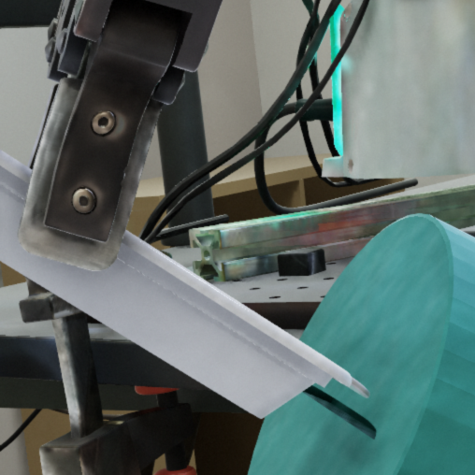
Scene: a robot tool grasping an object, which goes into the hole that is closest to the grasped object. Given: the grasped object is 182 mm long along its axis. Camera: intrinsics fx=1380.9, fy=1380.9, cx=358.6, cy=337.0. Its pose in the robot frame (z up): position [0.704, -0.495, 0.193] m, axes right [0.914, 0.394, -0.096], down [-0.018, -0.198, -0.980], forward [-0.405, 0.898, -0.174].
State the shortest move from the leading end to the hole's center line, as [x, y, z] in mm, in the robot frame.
[-14.5, 10.2, -7.0]

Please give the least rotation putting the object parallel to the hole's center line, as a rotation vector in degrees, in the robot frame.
[5, -6, 0]

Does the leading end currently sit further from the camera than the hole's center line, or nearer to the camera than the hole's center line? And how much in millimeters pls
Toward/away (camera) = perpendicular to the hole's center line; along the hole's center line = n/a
nearer, 18 mm

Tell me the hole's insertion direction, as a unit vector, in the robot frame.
[0.64, 0.56, -0.52]

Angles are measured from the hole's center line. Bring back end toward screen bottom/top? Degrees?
Toward screen bottom, 8°

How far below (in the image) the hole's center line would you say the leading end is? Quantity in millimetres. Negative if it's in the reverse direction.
-7

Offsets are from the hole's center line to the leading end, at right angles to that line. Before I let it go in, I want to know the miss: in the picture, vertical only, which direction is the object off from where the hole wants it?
Up
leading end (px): (346, 382)
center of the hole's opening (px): (334, 406)
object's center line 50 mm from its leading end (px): (194, 285)
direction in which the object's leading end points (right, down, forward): [0.79, 0.52, 0.32]
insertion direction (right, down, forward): [0.86, 0.39, 0.33]
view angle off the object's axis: 71 degrees
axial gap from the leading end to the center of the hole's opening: 6 mm
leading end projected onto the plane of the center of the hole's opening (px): (365, 390)
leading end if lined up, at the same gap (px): (316, 398)
